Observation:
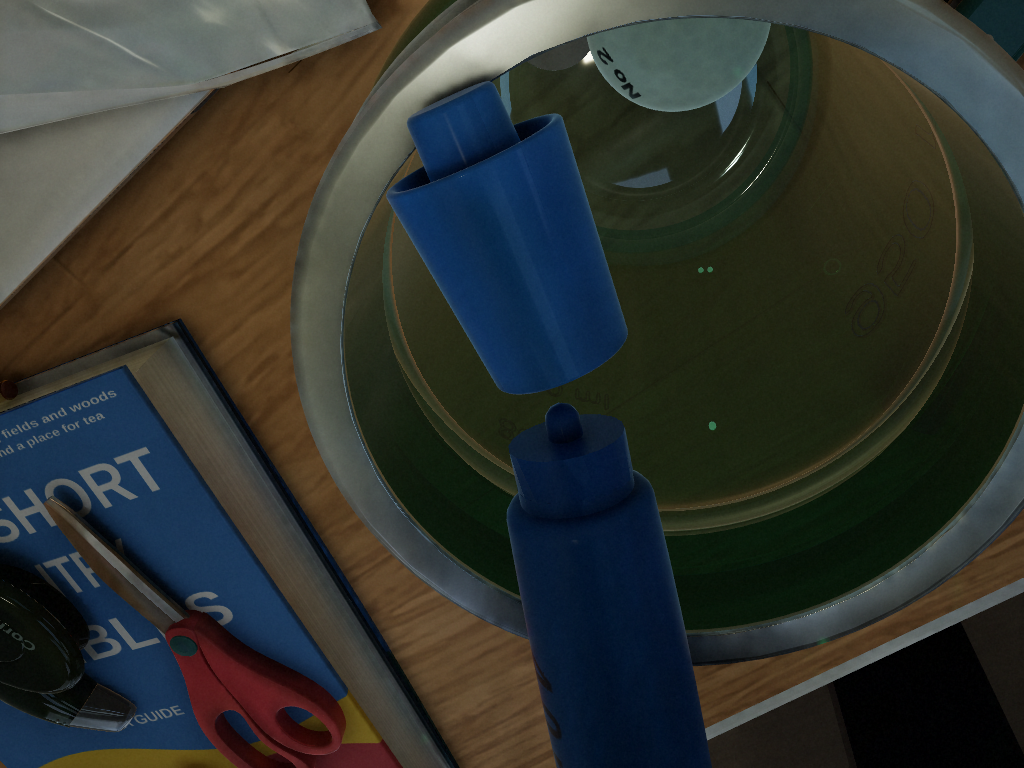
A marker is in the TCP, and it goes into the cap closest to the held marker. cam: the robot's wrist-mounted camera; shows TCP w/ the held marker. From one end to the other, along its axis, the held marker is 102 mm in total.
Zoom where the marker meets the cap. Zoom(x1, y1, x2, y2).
zoom(310, 100, 910, 700)
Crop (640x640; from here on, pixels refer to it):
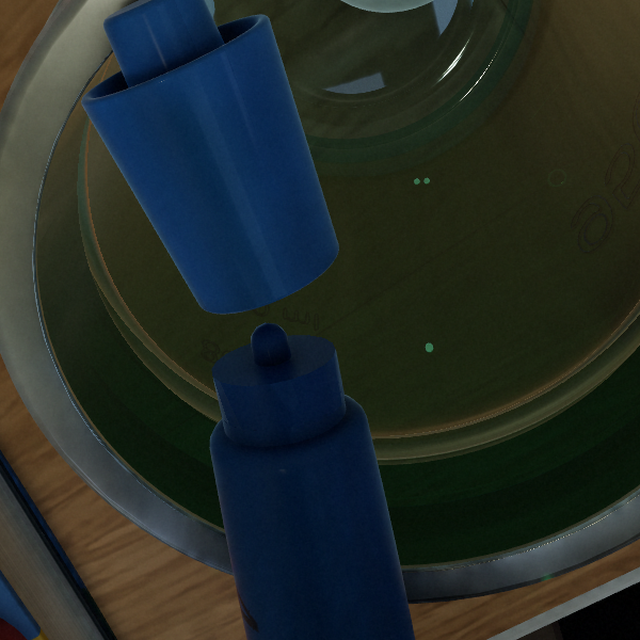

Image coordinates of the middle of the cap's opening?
(268, 274)

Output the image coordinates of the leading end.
(265, 323)

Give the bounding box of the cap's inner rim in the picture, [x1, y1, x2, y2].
[207, 241, 332, 311]

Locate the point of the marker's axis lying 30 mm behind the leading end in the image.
(320, 587)

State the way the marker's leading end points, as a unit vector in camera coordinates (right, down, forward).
[-0.21, -0.93, -0.29]

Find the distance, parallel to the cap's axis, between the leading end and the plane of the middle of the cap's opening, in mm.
4.6 mm

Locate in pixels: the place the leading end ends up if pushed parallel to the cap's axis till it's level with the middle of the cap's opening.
(247, 283)

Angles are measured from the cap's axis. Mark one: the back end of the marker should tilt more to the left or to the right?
right

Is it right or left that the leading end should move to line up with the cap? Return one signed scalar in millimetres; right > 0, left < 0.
2.2

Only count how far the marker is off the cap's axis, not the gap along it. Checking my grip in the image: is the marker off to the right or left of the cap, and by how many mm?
Left, 2.2 mm

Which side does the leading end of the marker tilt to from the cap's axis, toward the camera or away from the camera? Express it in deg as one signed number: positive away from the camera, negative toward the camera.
4

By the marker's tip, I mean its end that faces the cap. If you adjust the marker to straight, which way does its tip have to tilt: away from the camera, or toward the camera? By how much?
Toward the camera, 4 degrees
